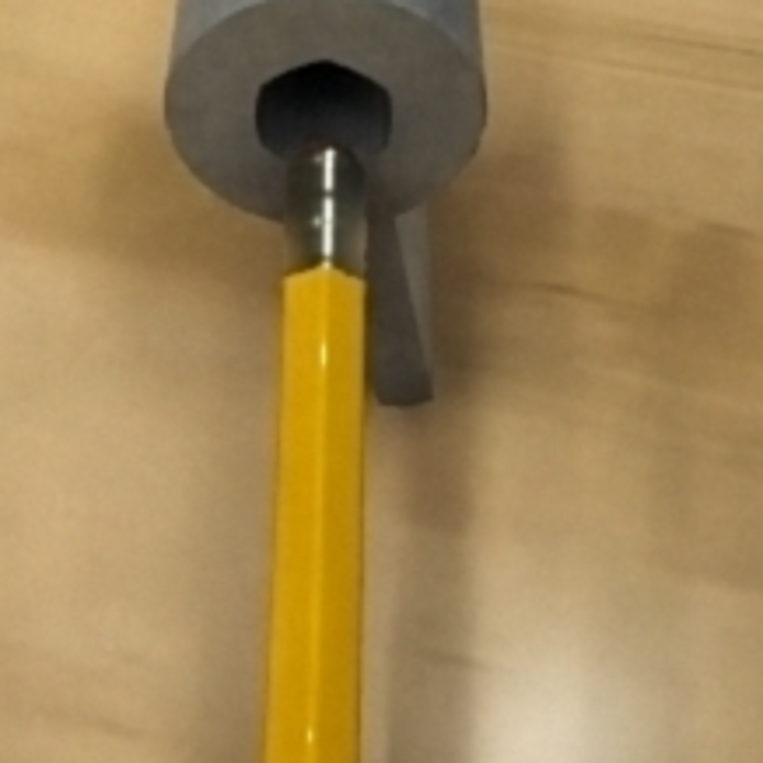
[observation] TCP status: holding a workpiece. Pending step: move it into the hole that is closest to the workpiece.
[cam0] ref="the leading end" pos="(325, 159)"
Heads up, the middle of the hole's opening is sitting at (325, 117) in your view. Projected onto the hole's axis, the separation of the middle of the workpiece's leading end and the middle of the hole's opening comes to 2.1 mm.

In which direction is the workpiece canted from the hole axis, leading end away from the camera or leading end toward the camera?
Toward
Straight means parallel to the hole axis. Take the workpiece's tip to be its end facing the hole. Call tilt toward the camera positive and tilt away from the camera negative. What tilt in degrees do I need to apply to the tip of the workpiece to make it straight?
-8°
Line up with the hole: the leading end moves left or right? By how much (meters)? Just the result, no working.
Left, 0.0002 m
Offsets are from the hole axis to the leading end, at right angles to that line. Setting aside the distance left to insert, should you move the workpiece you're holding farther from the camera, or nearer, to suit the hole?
Nearer
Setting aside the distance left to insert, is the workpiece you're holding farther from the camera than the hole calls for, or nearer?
Farther
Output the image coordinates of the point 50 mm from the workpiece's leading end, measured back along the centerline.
(313, 669)
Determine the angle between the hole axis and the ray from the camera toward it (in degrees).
42°
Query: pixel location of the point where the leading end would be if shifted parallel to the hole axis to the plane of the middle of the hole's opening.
(326, 143)
